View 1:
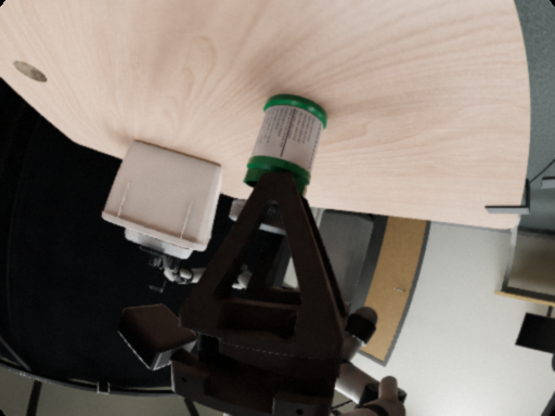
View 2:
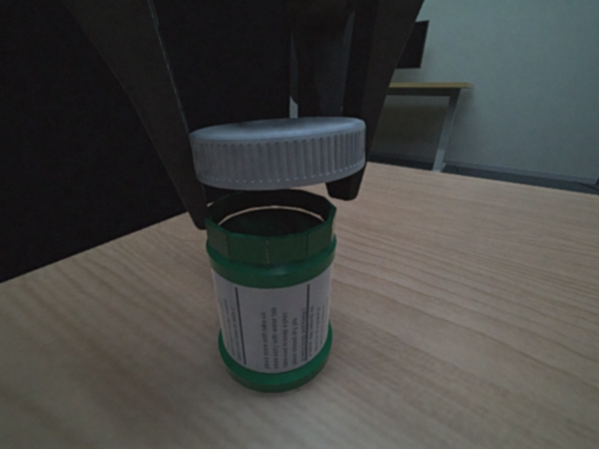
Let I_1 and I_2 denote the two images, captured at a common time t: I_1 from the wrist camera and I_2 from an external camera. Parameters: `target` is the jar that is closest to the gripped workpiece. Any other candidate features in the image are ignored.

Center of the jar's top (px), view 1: [273, 190]
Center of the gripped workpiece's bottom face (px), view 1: [268, 211]
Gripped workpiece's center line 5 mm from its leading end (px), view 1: [266, 220]
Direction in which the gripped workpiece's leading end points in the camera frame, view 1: [0.26, -0.95, 0.17]
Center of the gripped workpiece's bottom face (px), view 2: [281, 163]
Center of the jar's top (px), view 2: [271, 207]
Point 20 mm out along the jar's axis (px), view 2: [268, 130]
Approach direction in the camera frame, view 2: [-0.01, 0.90, 0.44]
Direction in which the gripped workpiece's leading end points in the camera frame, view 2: [0.06, 0.90, 0.43]
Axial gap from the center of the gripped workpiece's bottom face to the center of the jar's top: 11.9 mm
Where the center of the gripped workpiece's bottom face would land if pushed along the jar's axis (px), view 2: [282, 207]
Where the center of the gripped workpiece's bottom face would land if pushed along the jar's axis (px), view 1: [274, 191]
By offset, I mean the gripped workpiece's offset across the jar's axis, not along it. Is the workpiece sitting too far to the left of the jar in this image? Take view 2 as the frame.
No
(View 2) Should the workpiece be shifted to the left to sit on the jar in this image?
Yes
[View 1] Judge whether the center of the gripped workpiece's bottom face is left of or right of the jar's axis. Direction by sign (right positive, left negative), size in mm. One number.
0.5
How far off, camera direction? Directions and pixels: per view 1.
2.7 mm too far from the camera.
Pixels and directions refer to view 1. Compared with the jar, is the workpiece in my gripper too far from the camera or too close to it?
It's too far from the camera.
